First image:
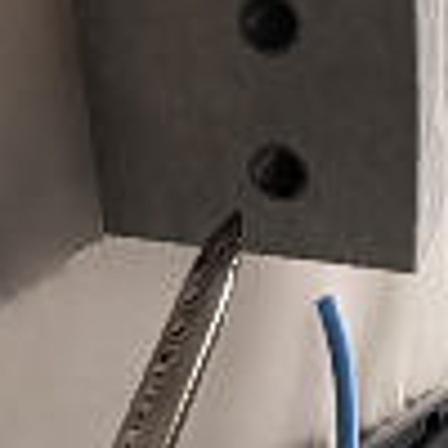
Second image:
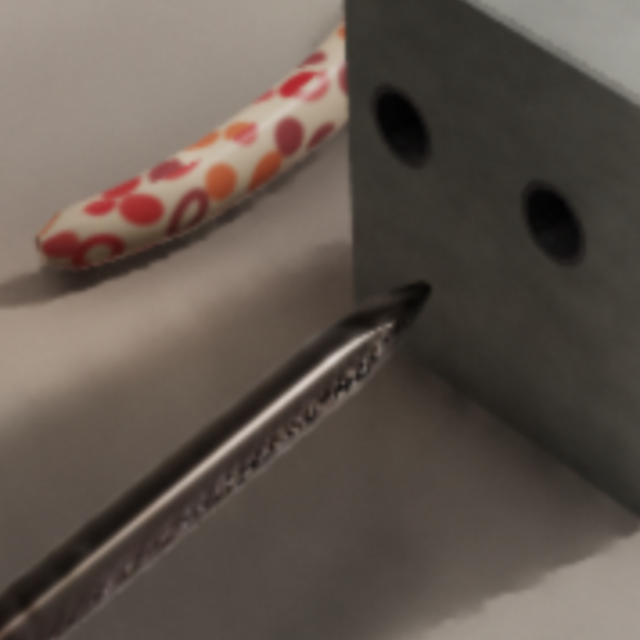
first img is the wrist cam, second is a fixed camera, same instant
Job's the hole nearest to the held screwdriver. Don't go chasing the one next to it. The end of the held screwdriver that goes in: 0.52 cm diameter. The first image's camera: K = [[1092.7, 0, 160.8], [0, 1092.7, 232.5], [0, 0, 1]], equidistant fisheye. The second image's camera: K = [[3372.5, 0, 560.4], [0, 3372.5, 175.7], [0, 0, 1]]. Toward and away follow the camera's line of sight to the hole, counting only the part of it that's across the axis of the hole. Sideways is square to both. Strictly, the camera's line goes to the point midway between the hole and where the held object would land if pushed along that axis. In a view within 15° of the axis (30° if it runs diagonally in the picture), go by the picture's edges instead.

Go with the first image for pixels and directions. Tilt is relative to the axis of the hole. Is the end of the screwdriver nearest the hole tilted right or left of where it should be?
left
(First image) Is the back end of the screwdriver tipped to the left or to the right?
right
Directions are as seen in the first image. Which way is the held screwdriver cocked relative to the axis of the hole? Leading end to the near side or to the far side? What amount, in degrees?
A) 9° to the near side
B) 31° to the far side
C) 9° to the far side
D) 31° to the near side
A
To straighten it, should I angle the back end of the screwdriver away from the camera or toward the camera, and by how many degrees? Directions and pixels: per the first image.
Toward the camera, 9 degrees
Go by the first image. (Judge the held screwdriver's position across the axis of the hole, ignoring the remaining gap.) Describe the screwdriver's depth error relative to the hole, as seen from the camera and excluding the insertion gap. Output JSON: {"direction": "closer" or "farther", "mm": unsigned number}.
{"direction": "closer", "mm": 1}
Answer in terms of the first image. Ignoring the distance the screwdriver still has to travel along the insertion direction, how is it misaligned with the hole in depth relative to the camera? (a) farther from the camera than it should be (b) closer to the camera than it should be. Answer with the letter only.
b
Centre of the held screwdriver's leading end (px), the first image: (238, 215)
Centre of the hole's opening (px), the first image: (278, 173)
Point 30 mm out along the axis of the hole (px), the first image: (176, 309)
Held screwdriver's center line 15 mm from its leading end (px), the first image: (196, 317)
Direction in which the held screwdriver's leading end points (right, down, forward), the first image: [0.32, -0.67, 0.67]
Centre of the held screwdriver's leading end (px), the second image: (425, 287)
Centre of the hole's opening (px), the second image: (553, 224)
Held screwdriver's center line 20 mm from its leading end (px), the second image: (270, 417)
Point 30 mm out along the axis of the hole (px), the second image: (259, 390)
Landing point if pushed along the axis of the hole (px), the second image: (544, 220)
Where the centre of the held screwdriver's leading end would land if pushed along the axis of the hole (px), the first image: (276, 165)
